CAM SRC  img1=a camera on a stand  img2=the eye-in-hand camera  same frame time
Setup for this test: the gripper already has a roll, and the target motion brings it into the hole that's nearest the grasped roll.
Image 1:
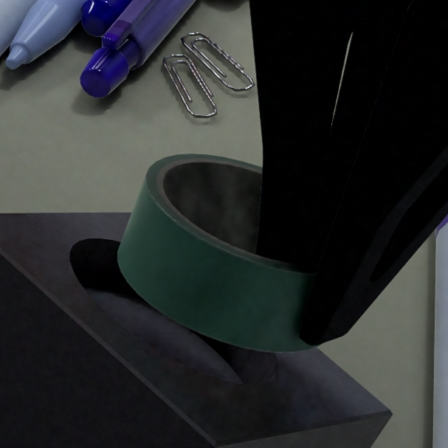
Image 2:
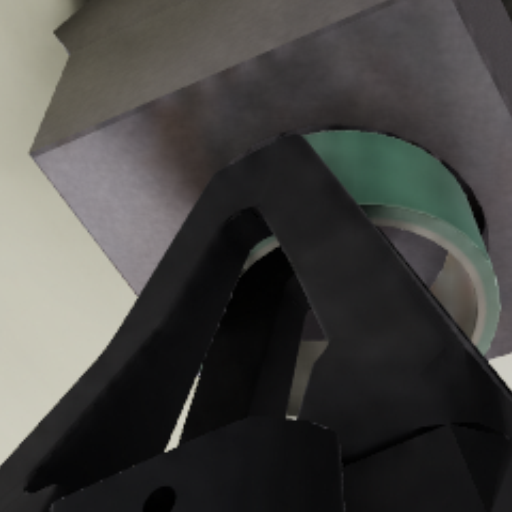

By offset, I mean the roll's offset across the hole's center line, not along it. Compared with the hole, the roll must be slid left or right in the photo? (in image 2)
Right
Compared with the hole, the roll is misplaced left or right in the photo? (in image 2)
Left
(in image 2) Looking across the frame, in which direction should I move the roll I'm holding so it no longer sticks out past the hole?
To the right.
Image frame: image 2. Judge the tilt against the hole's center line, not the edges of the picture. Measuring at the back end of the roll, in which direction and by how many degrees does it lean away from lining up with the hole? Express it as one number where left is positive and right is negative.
-12.0°
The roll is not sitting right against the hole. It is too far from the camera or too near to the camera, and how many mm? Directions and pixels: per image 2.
Too near to the camera, by 8.0 mm.
